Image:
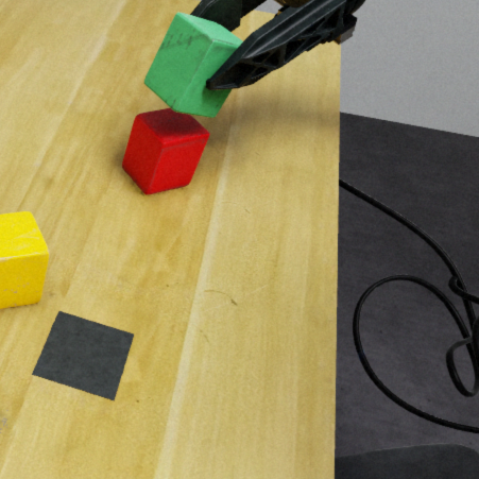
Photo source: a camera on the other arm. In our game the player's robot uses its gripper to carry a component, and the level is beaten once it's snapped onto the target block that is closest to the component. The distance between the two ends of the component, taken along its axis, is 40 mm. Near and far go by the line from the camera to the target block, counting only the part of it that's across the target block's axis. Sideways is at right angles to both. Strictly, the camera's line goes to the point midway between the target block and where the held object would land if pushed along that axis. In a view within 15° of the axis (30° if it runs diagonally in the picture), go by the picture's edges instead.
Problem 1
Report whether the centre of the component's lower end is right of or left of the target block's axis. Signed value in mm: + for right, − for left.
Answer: -1.4
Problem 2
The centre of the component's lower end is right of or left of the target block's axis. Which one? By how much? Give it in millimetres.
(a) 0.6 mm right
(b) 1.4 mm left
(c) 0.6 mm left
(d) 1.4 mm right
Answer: b
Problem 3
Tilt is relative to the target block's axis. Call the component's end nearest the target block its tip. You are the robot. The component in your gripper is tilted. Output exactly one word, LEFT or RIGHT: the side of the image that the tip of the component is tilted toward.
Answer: LEFT
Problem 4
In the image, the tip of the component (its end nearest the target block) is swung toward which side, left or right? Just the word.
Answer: left
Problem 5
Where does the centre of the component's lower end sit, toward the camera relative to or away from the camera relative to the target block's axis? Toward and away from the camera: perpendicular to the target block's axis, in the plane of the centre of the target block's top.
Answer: toward
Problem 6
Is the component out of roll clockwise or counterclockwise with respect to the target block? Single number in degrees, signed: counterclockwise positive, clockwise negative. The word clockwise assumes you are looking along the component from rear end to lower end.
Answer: 2
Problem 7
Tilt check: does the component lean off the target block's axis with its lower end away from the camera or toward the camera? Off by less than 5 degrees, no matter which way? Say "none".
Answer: toward
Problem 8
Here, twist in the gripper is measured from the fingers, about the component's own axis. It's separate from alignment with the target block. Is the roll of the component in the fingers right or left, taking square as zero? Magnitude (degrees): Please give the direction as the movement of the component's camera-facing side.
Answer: right, 1 degree
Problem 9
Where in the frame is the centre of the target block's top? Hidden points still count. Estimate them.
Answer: (172, 123)
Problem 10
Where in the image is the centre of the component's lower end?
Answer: (178, 101)
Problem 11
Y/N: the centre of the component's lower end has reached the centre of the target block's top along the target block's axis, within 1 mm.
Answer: no
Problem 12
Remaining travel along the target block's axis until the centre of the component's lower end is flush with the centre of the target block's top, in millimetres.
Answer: 17.0 mm
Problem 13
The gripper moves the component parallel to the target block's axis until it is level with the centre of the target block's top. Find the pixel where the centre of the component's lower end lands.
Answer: (169, 127)
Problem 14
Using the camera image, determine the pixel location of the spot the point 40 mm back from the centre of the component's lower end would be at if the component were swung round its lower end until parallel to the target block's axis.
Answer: (202, 30)
